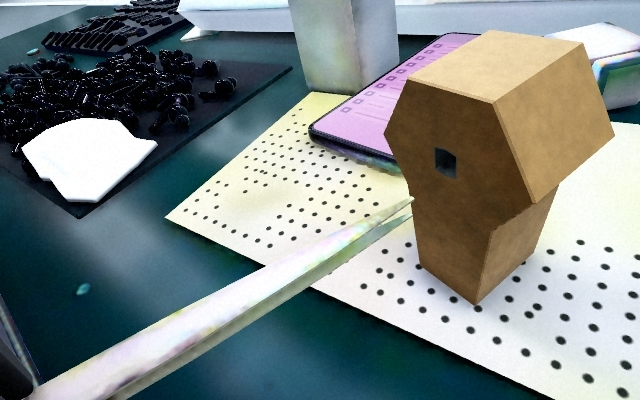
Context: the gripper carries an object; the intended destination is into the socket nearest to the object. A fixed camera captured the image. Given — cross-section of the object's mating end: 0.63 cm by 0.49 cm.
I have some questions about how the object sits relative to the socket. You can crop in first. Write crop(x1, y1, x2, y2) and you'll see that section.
crop(290, 120, 490, 320)
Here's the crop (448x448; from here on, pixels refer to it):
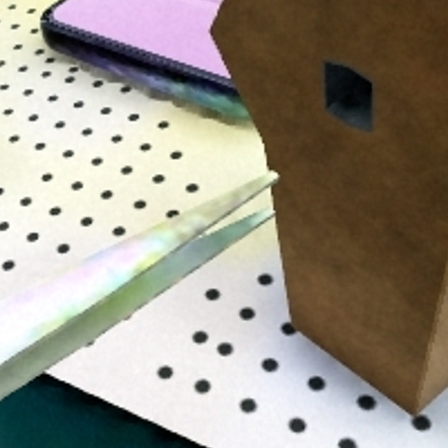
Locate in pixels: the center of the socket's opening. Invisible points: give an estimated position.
(347, 96)
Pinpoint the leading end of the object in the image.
(273, 193)
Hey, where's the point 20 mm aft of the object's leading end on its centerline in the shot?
(144, 266)
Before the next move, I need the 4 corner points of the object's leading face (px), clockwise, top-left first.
(271, 169), (280, 175), (276, 216), (267, 210)
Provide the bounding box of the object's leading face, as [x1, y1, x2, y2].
[267, 169, 280, 216]
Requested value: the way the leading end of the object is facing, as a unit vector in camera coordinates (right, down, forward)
[0.82, -0.39, 0.43]
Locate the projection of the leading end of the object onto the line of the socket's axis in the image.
(274, 147)
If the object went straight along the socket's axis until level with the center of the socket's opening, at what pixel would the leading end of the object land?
(343, 142)
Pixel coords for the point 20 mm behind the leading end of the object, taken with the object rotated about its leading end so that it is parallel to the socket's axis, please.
(146, 286)
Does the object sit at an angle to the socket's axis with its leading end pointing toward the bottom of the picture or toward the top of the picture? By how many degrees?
down, 6 degrees
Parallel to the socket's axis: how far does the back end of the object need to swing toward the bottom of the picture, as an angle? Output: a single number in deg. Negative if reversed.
6
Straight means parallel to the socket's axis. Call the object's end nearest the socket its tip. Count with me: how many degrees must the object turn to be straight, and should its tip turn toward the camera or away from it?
8 degrees, toward the camera.
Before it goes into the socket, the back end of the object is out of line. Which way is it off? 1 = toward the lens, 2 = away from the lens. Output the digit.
1
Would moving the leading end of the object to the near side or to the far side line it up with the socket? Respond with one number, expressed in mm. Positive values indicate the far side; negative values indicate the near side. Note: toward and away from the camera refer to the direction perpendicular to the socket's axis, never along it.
-6.3
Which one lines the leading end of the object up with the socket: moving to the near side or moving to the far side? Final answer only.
near side
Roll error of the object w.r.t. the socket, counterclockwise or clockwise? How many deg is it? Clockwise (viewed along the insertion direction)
clockwise, 2 degrees
